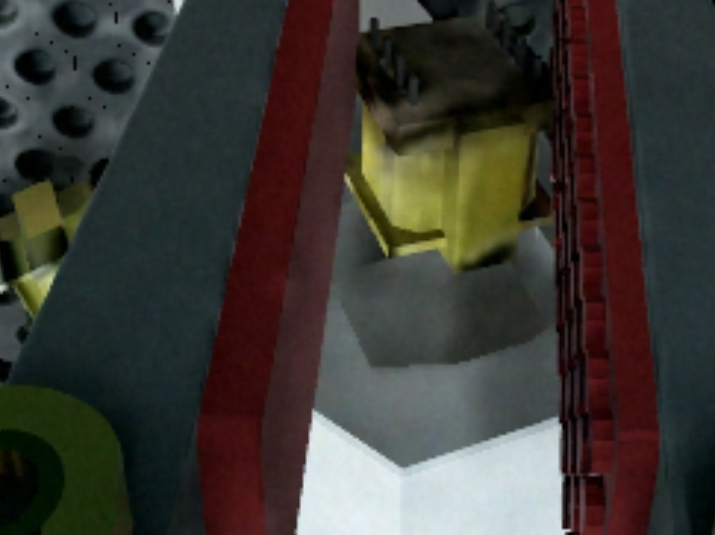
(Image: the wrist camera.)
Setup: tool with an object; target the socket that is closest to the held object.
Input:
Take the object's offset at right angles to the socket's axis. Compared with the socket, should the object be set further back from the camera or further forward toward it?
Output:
Further back
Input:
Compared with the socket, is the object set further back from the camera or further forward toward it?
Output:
Further forward
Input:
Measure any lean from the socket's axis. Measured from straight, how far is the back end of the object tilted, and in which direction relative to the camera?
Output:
8°, away from the camera
